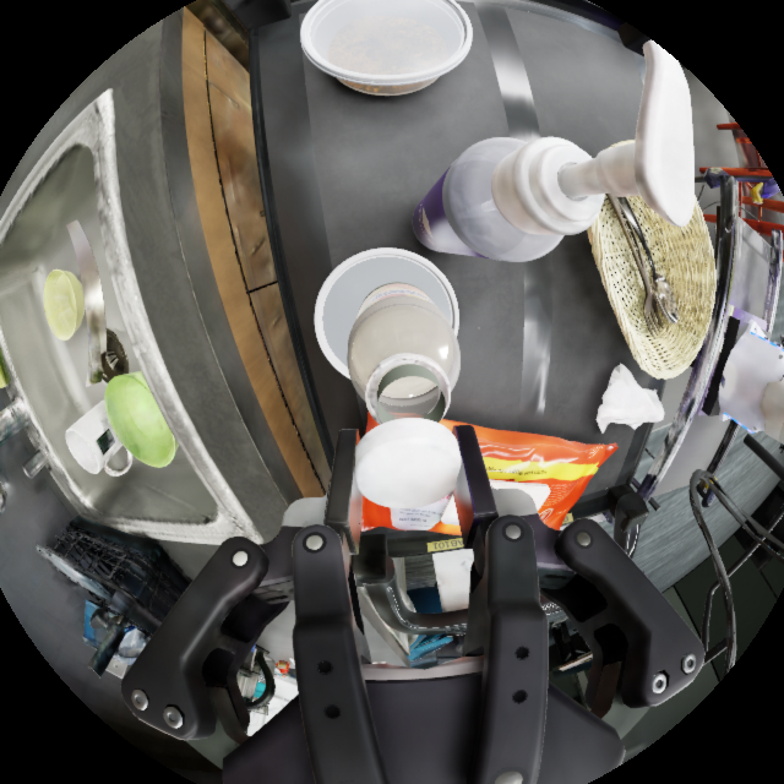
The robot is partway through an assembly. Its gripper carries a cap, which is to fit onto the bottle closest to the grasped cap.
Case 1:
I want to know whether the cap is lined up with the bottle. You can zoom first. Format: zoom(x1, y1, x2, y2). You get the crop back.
zoom(270, 330, 510, 570)
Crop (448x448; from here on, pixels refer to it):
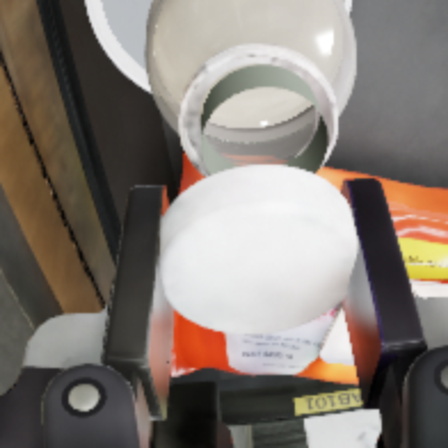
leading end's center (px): (257, 239)
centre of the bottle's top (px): (258, 129)
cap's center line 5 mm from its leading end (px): (260, 261)
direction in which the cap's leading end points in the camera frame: [-0.06, -0.58, 0.81]
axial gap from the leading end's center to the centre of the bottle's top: 28.8 mm
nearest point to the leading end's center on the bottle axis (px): (270, 210)
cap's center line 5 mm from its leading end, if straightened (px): (259, 258)
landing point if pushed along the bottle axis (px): (248, 155)
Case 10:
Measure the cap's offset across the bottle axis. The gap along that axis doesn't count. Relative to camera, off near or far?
Far
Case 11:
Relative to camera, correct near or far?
Near
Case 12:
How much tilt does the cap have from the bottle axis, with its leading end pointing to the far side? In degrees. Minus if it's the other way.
-8
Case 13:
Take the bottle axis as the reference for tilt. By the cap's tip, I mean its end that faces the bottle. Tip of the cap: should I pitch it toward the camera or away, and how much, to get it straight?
Away, 8°
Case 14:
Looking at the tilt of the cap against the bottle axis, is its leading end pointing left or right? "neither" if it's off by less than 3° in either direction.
neither
